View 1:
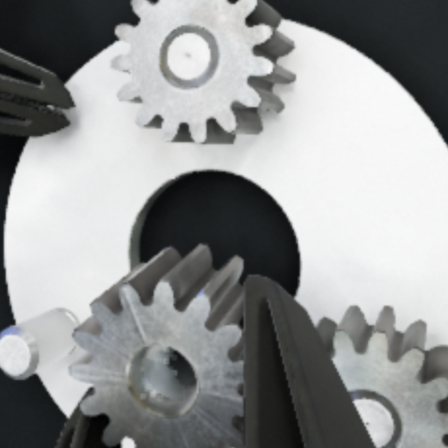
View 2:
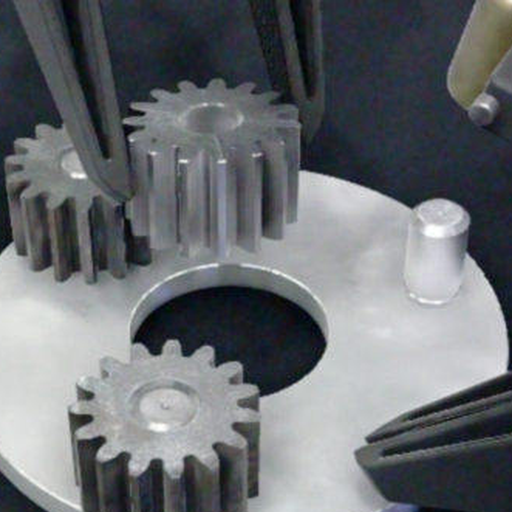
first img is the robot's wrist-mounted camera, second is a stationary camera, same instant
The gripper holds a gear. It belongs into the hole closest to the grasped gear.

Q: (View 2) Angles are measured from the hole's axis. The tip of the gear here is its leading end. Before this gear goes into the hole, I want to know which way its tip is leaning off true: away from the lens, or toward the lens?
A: Toward the lens
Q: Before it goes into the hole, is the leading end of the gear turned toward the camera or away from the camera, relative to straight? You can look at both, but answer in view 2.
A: toward
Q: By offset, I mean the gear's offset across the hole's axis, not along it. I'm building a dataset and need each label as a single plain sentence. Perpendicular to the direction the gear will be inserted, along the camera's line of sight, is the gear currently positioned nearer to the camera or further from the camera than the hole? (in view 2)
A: It is positioned further from the camera.
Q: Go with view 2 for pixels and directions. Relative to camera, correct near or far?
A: Near
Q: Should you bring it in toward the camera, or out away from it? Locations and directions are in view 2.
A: In toward the camera
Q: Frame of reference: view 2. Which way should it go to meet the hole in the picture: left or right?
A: Right
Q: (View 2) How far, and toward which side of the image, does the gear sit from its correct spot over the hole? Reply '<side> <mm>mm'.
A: left 3.9mm
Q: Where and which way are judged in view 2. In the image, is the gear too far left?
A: Yes
